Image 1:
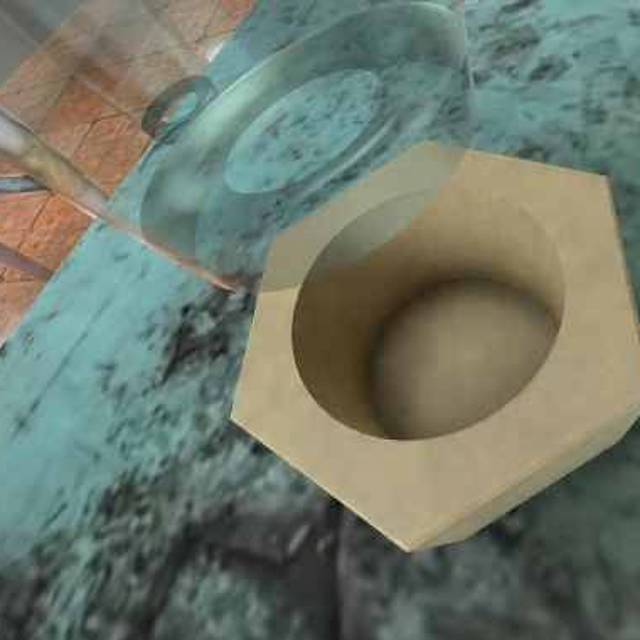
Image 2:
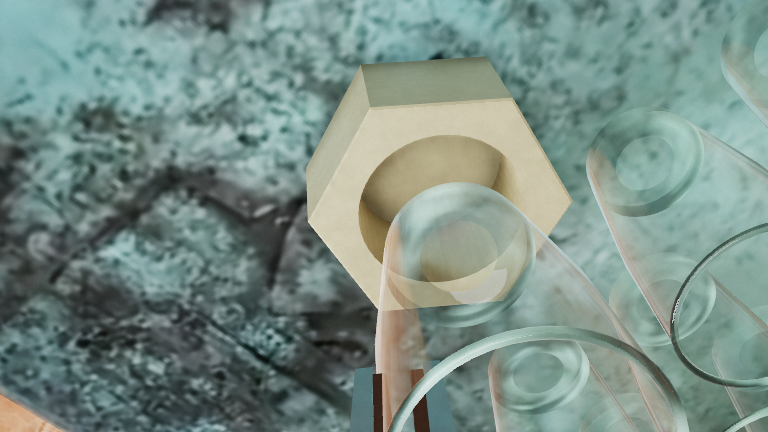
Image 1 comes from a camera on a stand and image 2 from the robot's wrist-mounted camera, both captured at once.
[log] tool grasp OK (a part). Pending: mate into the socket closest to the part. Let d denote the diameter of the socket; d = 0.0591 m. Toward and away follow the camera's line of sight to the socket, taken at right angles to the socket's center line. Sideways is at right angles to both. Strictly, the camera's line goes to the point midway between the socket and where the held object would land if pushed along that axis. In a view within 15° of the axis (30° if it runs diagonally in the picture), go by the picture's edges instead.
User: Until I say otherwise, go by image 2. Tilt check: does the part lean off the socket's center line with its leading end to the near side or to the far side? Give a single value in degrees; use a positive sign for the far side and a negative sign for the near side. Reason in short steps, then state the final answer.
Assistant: Leading end at (456, 249)
50 mm back along its center line: (485, 326)
If it were straight, that would be at (489, 349)
The difference has a component of 21.3 px to the near side
At about 3.02 px/mm, that's 21.3 / 3.02 = 7.1 mm
Its rear end leans asin(7.1 / 50) = 8° that way, so its leading end points to the far side
Answer: 8

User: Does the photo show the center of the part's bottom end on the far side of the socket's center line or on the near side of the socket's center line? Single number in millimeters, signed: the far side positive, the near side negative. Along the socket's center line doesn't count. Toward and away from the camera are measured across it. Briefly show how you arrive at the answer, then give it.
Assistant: Image 2: leading end at (456, 249), socket at (442, 212)
Image 1: leading end at (324, 163), socket at (416, 296)
Let g be the gap along the axis, d the offset away from image 2's camera, and s the offset to the right in image 2
s ≈ 0.5 mm
In image 2 it looks 12.6 mm out along the axis: 0.51 g + 0.86 d = 12.6
In image 1 it looks 22.9 mm out along the axis: 0.58 g - 0.79 d + 0.22 s = 22.9
Solving: g = 32.8 mm, d = -4.8 mm
Answer: -4.8
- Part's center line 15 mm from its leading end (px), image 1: (248, 51)
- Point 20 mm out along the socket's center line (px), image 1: (379, 237)
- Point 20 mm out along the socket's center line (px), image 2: (451, 241)
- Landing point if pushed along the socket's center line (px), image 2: (439, 200)
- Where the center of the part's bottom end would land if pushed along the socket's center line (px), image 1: (403, 283)
